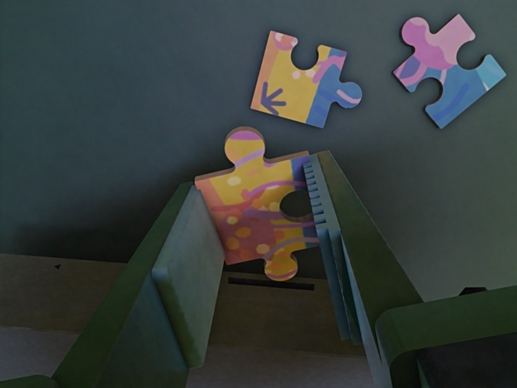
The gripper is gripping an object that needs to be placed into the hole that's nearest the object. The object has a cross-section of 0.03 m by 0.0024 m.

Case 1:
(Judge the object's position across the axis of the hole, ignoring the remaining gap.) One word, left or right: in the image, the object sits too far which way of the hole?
right
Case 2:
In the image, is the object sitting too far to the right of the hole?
Yes
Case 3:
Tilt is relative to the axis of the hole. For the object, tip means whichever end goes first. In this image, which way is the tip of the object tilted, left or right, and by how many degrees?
Right, 17 degrees
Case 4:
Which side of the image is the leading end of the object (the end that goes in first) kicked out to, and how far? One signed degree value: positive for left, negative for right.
-17°
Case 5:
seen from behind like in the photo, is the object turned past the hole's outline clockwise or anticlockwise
anticlockwise
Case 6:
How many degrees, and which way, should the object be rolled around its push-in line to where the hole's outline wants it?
6° clockwise.
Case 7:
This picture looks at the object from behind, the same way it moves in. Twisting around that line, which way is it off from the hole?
Counterclockwise.
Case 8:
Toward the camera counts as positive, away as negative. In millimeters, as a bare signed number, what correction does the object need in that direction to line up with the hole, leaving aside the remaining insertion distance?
-13.6
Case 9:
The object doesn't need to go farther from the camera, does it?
Yes, it does.
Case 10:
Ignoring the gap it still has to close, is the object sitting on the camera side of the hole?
Yes
